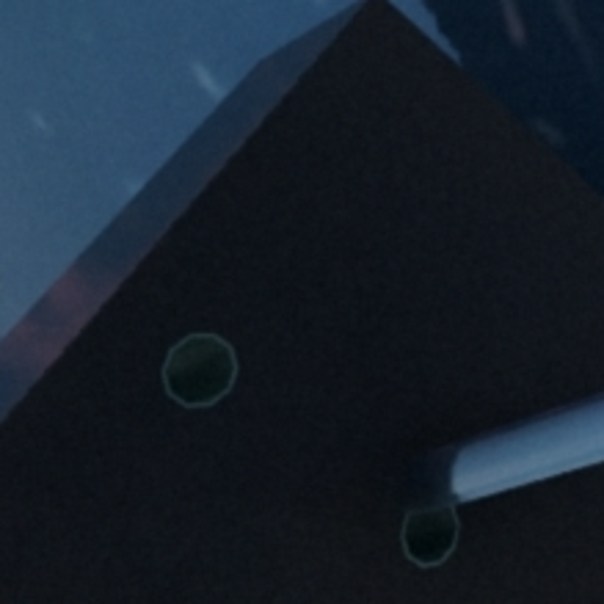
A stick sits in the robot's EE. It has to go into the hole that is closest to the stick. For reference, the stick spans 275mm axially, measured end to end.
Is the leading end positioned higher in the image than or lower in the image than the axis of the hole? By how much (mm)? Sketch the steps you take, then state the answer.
Leading end at (420,484), hole at (430,530)
Gap along the axis ≈ 2.7 mm
Pushed straight in, it lands at (407,489)
Its miss has a component of 47.5 px up in the image
Scale that way ≈ 8.25 px/mm
Offset = 47.5 / 8.25 = 5.8 mm
Answer: higher, 5.8 mm
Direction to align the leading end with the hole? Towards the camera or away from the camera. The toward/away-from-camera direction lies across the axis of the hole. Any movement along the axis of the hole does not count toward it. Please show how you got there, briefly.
Leading end at (420,484), hole at (430,530)
Gap along the axis ≈ 2.7 mm
Pushed straight in, it lands at (407,489)
Its miss has a component of 18.5 px towards the camera
Scale that way ≈ 7.15 px/mm
Offset = 18.5 / 7.15 = 2.6 mm
Answer: away
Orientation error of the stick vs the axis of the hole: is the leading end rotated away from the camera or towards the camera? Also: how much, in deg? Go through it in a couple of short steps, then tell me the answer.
Leading end at (420,484)
30 mm back along its center line: (564,438)
If it were straight, that would be at (580,430)
The difference has a component of 16.7 px towards the camera
At about 6.85 px/mm, that's 16.7 / 6.85 = 2.4 mm
Its back end leans asin(2.4 / 30) = 5° that way, so its leading end points away from the camera
Answer: away, 5°
